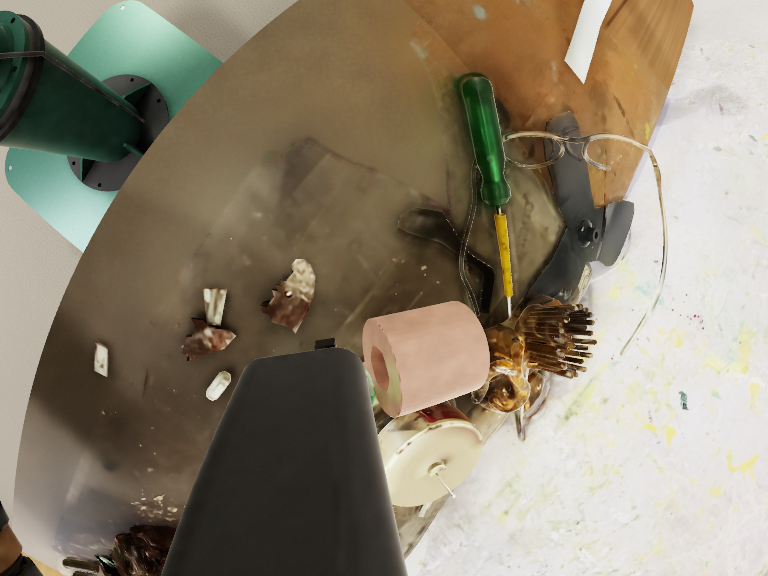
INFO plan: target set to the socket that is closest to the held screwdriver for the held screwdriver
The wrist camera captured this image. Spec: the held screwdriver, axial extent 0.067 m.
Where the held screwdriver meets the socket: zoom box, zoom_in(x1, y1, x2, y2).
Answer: zoom_in(330, 310, 450, 430)
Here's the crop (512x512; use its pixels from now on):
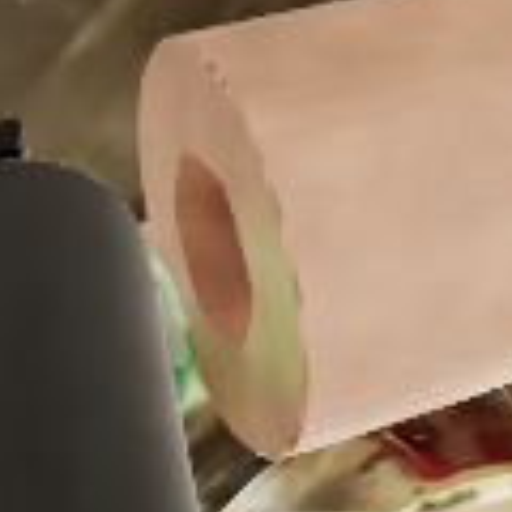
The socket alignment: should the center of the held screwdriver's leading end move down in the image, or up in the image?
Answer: Up
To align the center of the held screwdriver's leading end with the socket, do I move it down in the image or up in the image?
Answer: Up
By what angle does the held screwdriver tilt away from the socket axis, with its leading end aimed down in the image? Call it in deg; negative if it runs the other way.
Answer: -3
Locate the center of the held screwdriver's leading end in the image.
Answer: [179, 318]
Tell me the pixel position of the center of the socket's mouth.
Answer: [211, 251]
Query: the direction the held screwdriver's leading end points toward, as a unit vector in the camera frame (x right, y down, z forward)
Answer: [0.93, -0.23, 0.29]
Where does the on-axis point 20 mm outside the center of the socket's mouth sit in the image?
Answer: [77, 284]
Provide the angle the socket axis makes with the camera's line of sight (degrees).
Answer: 73 degrees
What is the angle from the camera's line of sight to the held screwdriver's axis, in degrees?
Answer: 79 degrees
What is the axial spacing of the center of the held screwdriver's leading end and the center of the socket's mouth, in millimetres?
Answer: 6.4 mm
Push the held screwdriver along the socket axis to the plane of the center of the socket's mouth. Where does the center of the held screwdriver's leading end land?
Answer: [220, 307]
